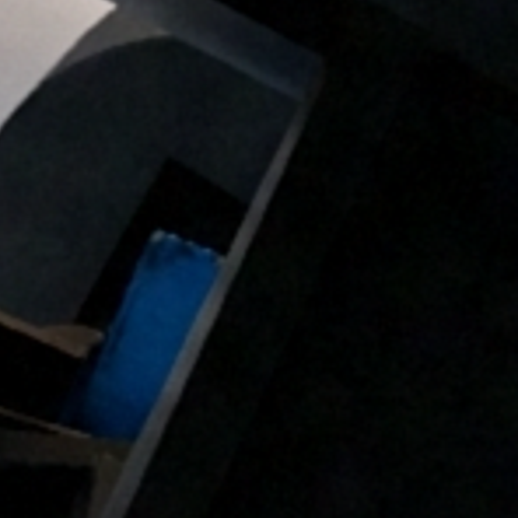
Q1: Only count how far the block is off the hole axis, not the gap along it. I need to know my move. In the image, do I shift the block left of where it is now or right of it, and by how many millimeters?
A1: Left of it, 5.4 mm
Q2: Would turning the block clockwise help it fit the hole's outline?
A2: Yes.
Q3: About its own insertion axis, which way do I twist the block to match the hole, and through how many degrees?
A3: Clockwise, through 6 degrees.
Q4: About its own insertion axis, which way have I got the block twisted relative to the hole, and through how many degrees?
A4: Counterclockwise, through 6 degrees.
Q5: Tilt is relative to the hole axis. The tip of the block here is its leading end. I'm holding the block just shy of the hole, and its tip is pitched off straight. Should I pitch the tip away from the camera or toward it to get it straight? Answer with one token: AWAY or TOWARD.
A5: AWAY
